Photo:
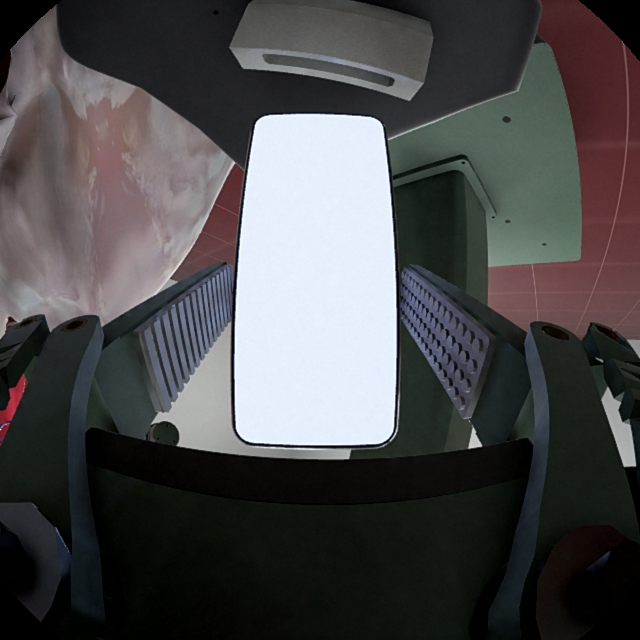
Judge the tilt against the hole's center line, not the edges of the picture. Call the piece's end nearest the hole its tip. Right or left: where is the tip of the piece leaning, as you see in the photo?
left
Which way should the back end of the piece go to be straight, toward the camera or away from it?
Away from the camera, by 27.3°.
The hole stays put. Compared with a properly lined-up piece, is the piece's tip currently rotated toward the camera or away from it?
The tip is rotated 27.3° away from the camera.
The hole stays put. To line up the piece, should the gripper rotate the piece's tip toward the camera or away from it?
Rotate the tip 27.3° toward the camera.
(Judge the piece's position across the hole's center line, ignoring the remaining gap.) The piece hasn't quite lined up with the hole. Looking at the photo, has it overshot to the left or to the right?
It has overshot to the right.
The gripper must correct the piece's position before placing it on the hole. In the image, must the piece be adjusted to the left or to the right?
To the left
